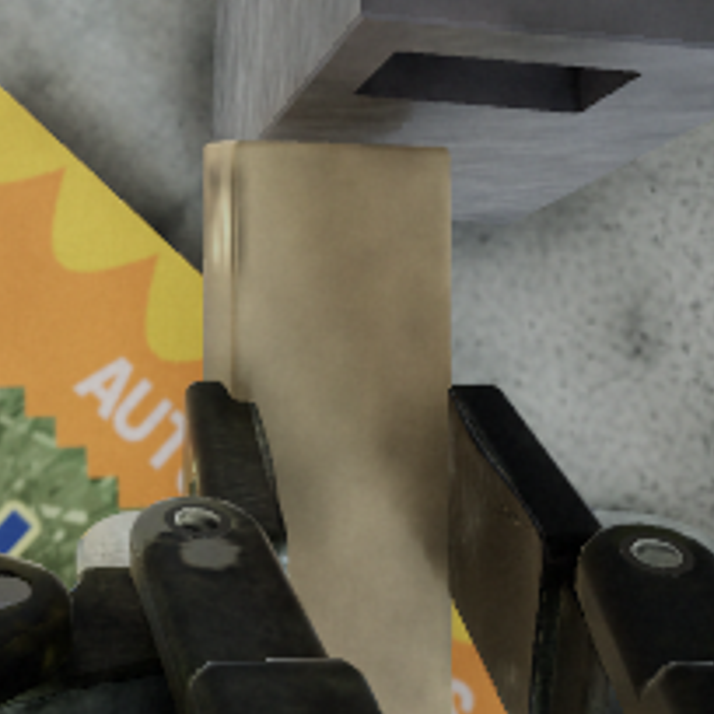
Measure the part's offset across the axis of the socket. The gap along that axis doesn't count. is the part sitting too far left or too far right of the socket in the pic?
too far left
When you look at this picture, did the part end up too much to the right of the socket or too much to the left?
left
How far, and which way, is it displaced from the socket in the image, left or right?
19 mm left
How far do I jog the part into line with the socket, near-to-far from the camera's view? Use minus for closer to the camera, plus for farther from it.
-8 mm
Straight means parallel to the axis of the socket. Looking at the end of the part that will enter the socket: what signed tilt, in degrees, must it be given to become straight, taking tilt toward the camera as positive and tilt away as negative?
-14°
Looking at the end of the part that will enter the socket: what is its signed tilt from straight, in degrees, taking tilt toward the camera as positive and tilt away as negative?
14°
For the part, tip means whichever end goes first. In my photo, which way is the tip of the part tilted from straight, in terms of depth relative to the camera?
Toward the camera
